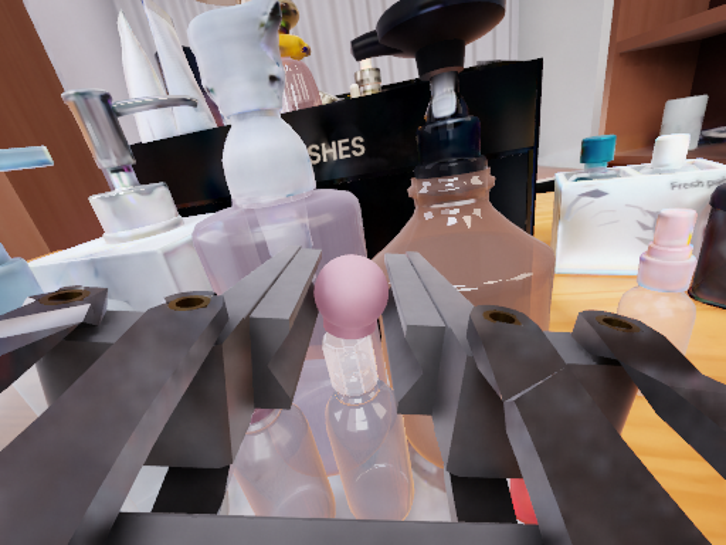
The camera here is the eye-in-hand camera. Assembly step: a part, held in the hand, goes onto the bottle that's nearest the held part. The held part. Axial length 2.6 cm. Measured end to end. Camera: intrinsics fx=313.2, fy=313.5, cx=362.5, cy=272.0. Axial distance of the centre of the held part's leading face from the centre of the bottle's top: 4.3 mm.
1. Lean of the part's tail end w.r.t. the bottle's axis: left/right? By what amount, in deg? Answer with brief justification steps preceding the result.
Bottom at [349, 323]
20 mm back along its center line: [352, 273]
If it were straight, that would be at [338, 273]
The difference has a component of 13.2 px right
At about 3.0 px/mm, that's 13.2 / 3.0 = 4.4 mm
Its tail end leans asin(4.4 / 20) = 13° that way, so its bottom points left
Final answer: Right, 13°
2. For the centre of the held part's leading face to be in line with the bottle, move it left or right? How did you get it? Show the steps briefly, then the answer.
Bottom at [349, 323], bottle at [346, 334]
Gap along the axis ≈ 4.3 mm
Pushed straight on, it lands at [351, 333]
Its miss has a component of 5.7 px right
Scale that way ≈ 2.75 px/mm
Offset = 5.7 / 2.75 = 2.1 mm
Final answer: Left
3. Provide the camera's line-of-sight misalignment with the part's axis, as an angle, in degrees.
56°
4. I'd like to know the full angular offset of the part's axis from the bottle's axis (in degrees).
13°
